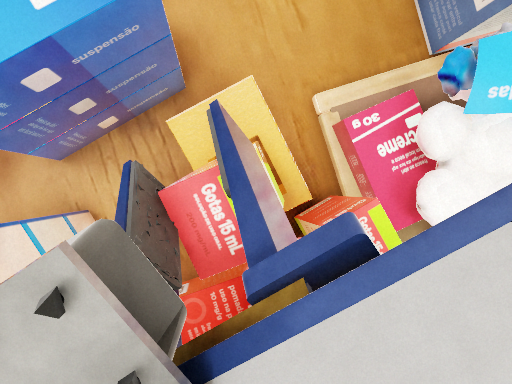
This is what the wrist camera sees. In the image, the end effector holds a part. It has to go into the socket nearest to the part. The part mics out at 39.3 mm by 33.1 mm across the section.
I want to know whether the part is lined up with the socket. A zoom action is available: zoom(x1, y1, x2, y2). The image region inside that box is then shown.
zoom(120, 60, 350, 290)
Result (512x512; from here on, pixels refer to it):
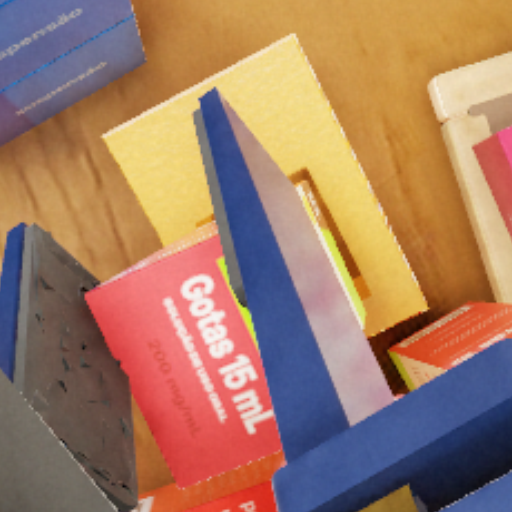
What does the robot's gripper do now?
Tilt the part's back end 6° to the right and 5° toward the bottom of the picture, pivoting on its leading end. Roll it 3° anticlockwise, as seen from its back end. Shift the part 0.8 mm to the right and 1.5 mm toward the top of the picture. Then slide it straight in.
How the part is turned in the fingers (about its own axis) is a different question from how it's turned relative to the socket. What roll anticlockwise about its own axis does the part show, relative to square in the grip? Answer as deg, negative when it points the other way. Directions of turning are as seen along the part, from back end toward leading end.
-9
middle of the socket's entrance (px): [284, 260]
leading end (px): [281, 271]
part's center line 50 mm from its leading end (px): [250, 312]
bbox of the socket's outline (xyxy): [193, 166, 372, 348]
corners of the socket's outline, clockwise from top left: [193, 223], [306, 166], [372, 295], [263, 348]
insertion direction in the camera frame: [0.00, -0.29, 0.96]
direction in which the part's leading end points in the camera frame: [0.11, -0.20, 0.97]
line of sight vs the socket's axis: 15°
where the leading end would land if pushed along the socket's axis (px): [281, 265]
